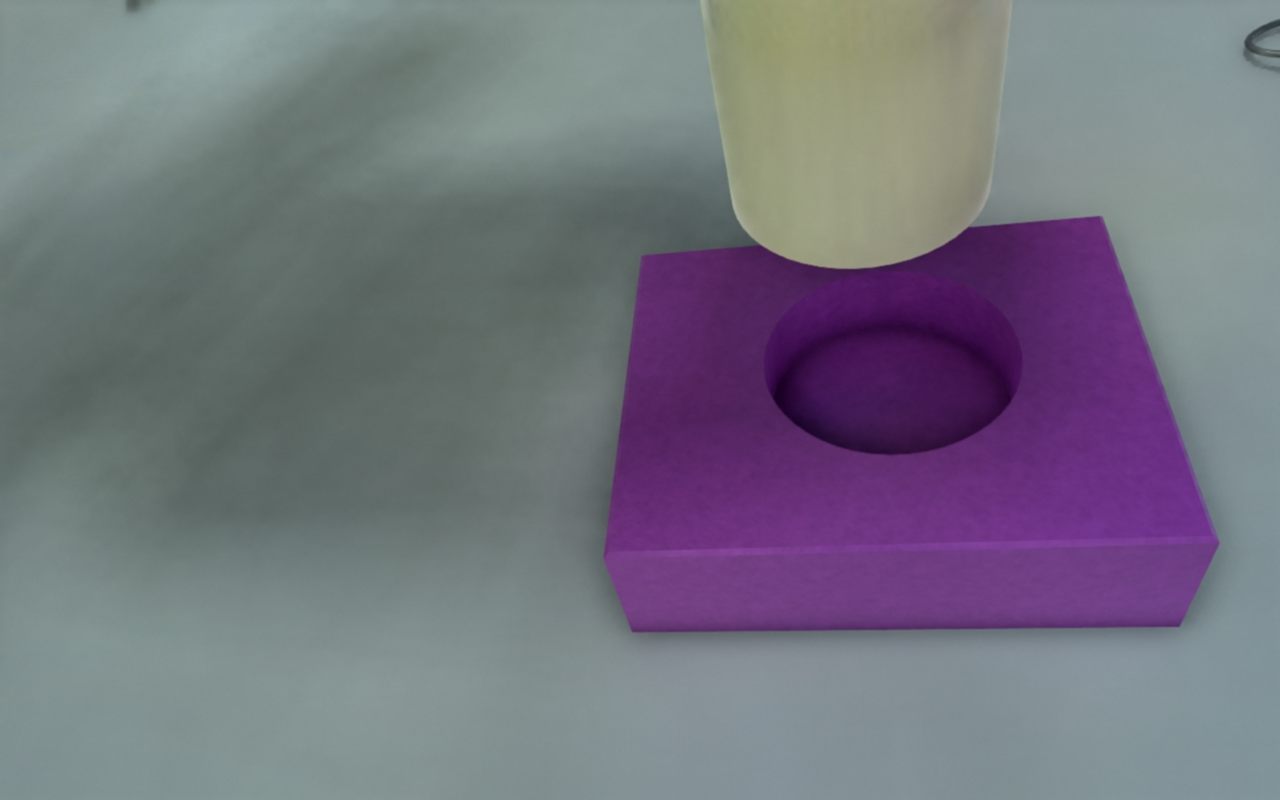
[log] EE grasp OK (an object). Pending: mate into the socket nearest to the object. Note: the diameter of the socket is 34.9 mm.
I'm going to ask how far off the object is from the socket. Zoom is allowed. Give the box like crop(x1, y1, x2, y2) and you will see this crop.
crop(510, 0, 1250, 740)
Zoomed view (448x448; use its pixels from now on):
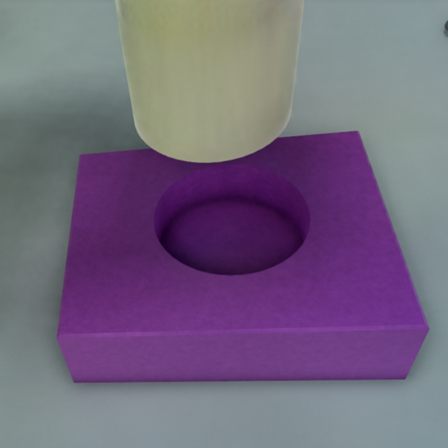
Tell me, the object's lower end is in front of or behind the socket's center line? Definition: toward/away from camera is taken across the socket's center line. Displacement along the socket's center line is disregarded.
Behind
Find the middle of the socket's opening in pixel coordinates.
[229, 215]
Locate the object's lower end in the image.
[210, 120]
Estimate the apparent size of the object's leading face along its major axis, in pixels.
145 px
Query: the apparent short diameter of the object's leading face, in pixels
89 px
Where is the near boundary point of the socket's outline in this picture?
[230, 275]
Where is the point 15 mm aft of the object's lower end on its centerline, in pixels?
[209, 56]
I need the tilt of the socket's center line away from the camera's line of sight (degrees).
43°
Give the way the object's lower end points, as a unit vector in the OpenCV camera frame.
[0.18, 0.65, 0.74]
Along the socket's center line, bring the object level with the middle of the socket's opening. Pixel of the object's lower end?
[211, 203]
